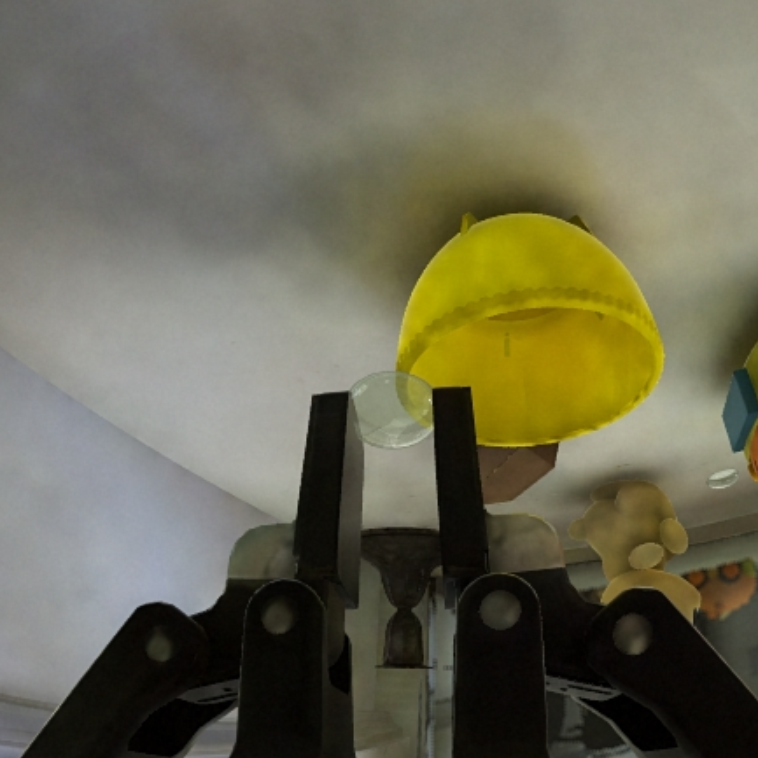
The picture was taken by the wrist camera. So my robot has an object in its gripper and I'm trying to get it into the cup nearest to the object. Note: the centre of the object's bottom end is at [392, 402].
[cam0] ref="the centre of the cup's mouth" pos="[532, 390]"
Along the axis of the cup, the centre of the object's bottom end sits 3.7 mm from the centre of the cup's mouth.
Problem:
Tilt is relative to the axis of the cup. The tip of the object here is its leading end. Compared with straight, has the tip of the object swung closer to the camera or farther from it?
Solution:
farther
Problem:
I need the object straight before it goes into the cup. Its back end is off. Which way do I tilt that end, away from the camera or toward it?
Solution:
Away from the camera.
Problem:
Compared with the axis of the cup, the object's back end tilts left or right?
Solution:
right
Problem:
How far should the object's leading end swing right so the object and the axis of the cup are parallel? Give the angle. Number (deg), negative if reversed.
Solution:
3
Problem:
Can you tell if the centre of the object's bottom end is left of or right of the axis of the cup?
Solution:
left
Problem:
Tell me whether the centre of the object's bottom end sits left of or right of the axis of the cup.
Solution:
left
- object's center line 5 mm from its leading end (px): [392, 420]
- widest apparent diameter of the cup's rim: 248 px
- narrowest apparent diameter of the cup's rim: 132 px
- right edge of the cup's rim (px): [649, 383]
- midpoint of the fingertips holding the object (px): [393, 420]
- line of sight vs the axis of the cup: 60 degrees
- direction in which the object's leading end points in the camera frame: [0.03, -0.64, 0.77]
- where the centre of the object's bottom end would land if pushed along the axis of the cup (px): [393, 387]
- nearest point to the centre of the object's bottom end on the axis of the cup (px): [534, 405]
